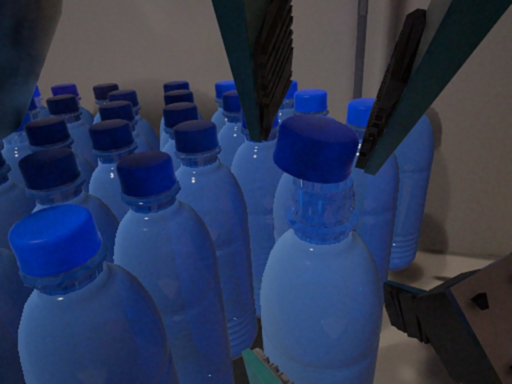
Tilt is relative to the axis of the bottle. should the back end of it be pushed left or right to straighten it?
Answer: left
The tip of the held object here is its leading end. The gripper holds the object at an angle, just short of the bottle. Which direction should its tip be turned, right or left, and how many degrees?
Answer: Right, 12.7 degrees
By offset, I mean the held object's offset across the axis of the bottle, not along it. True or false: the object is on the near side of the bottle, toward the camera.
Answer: True
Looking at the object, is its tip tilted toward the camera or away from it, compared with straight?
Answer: away
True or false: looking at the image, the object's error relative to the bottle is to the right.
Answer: False
